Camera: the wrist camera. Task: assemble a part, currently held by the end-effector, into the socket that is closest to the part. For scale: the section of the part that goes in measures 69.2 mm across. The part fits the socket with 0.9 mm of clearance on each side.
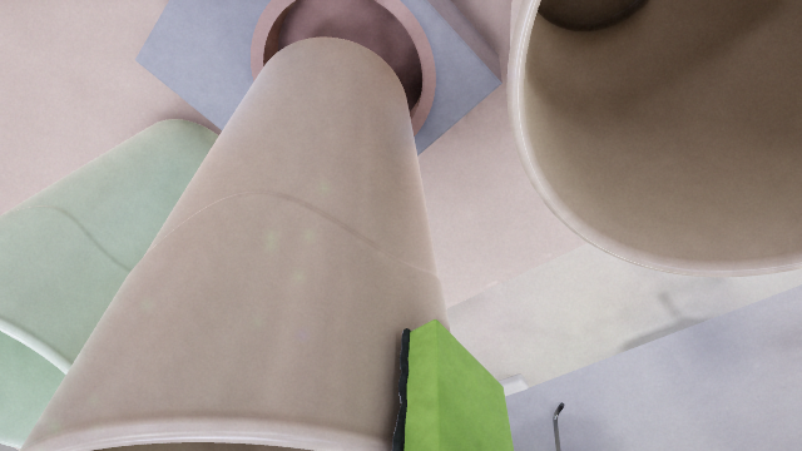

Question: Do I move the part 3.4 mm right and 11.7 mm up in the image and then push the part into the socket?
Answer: No. Swing the part's rear end 8° left and 8° up in the image, pivoting on its leading end. Then make that move, and guide it straight in.
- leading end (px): [332, 110]
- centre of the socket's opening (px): [342, 78]
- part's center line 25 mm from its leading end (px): [326, 142]
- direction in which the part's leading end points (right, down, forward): [-0.01, -0.69, 0.72]
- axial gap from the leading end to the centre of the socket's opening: 7.4 mm
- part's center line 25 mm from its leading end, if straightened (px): [317, 134]
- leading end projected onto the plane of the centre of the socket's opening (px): [336, 103]
